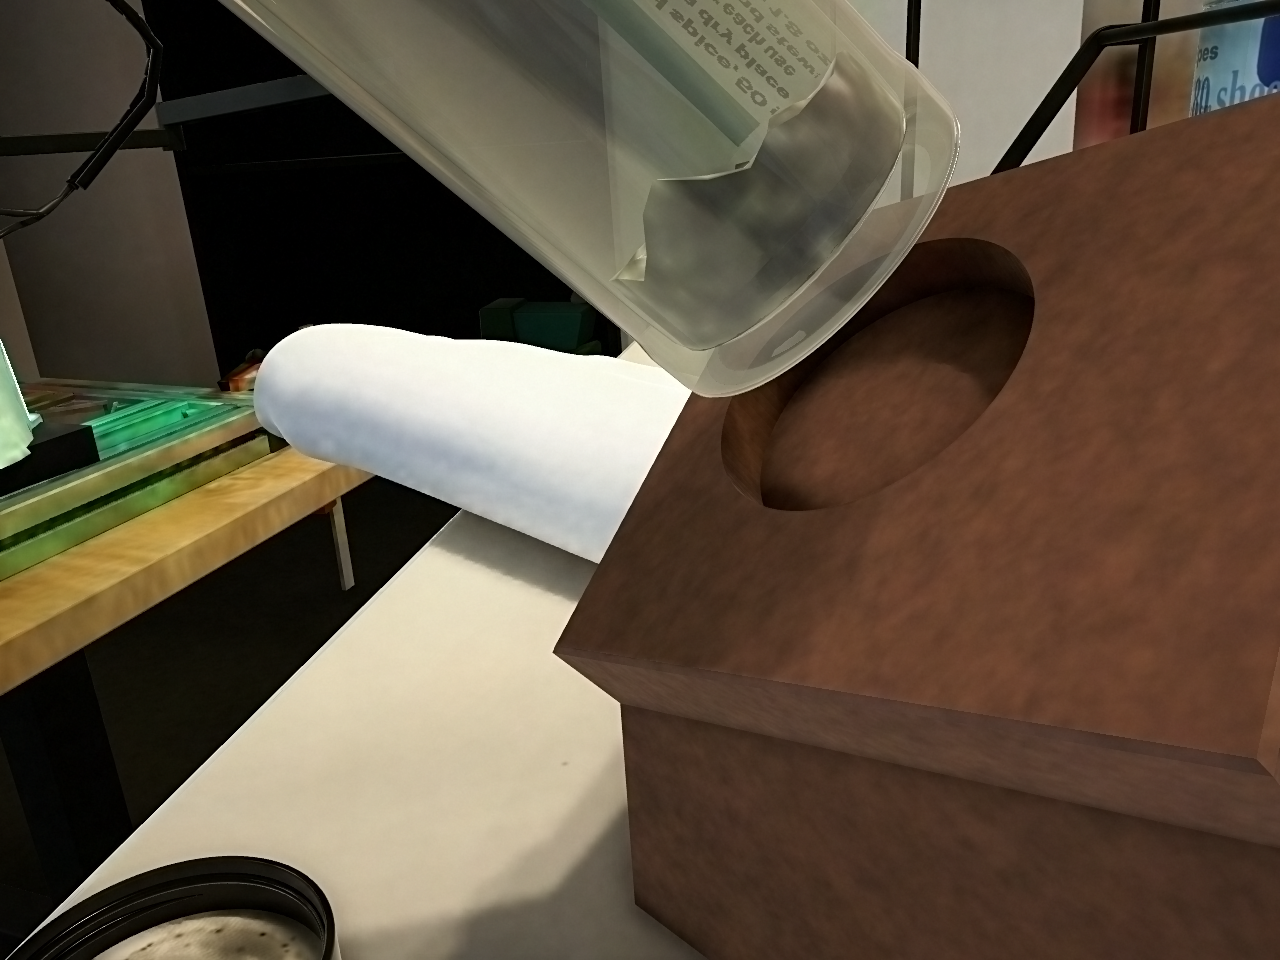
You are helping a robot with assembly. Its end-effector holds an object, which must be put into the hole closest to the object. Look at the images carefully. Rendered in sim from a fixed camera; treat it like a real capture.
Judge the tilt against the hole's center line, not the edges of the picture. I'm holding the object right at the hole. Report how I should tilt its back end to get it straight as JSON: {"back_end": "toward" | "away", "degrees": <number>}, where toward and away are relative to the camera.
{"back_end": "toward", "degrees": 7.8}
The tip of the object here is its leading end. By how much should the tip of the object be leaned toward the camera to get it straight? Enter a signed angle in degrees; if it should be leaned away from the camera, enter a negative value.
-7.8°
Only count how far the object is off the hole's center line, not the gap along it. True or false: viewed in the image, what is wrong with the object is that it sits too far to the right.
True
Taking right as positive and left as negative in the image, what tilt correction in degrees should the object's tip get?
-8.4°
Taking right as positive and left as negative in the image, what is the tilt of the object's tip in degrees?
8.4°
